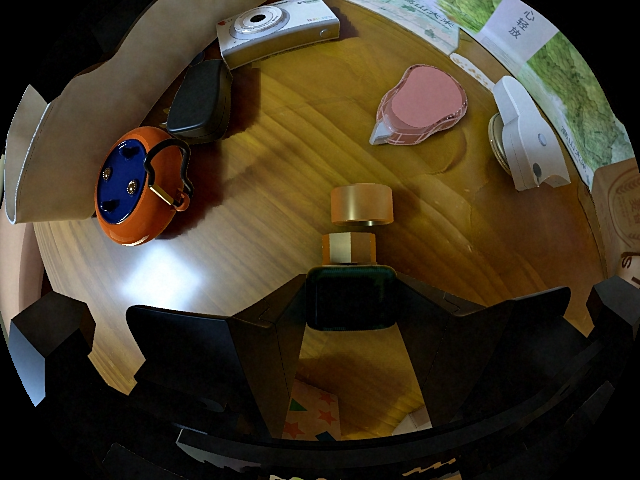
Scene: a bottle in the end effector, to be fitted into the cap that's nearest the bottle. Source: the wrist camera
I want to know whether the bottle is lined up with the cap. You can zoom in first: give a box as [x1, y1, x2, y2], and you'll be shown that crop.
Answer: [270, 180, 430, 340]
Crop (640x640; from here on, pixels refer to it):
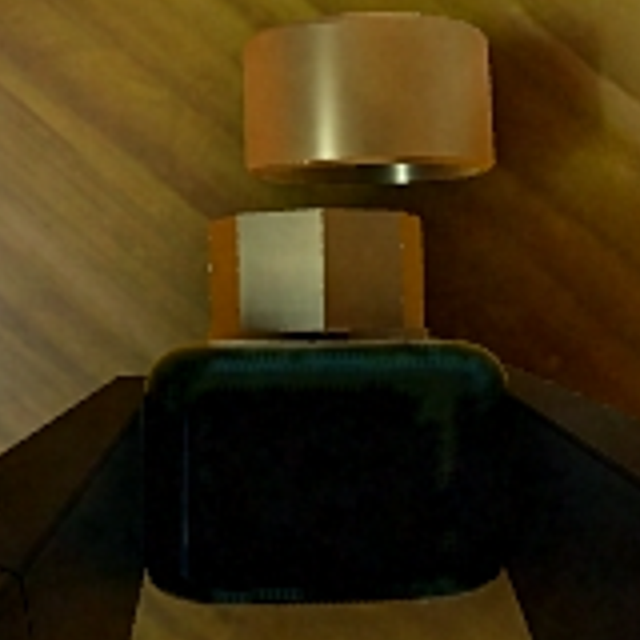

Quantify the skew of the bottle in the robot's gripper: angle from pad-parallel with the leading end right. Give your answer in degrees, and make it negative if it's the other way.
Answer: 1

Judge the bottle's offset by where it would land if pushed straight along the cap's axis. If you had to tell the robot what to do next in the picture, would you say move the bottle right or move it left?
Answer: I'd say move it right.

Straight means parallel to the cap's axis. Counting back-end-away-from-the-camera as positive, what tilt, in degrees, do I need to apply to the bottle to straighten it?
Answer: 5 degrees

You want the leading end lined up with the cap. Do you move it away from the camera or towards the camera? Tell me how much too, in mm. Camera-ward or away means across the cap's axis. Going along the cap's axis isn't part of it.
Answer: Unclear from this view: somewhere between 17 mm towards and 6 mm away. I'd look again from closer, or from another side.
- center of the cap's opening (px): [370, 174]
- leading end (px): [315, 217]
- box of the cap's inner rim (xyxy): [260, 163, 479, 183]
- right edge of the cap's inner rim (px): [479, 172]
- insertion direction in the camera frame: [-0.02, -1.00, 0.02]
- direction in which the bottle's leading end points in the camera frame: [0.00, -0.99, 0.10]
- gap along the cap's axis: 5 mm
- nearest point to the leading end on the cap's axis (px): [371, 216]
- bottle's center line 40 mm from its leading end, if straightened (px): [318, 541]
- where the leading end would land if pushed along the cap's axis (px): [314, 174]
